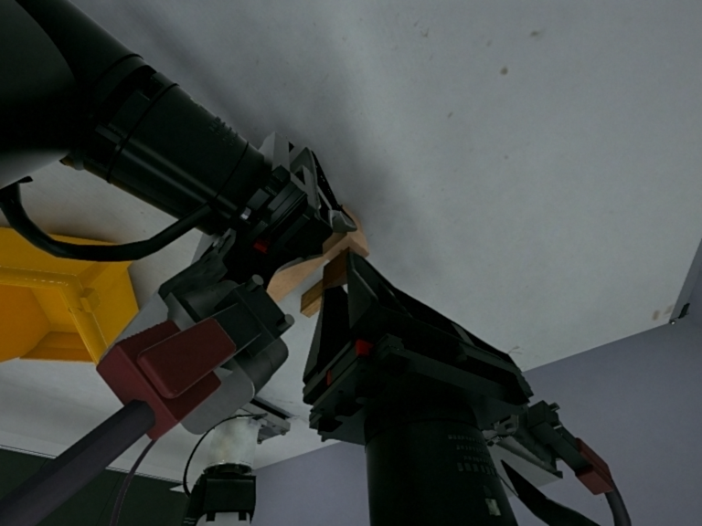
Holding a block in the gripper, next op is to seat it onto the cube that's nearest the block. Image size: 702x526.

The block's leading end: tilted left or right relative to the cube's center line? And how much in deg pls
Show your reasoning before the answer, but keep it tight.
Leading end at [347, 265]
10 mm back along its center line: [347, 273]
If it were straight, that would be at [348, 273]
The difference has a component of 0.6 px left
At about 1.25 px/mm, that's 0.6 / 1.25 = 0.5 mm
Its rear end leans asin(0.5 / 10) = 3° that way, so its leading end points right
So: 3 degrees right
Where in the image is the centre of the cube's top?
[346, 255]
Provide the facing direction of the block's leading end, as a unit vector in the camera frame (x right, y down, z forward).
[-0.05, -0.61, 0.79]
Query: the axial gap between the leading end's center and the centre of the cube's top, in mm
14.8
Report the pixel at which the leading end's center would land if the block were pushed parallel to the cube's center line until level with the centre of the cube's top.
[345, 255]
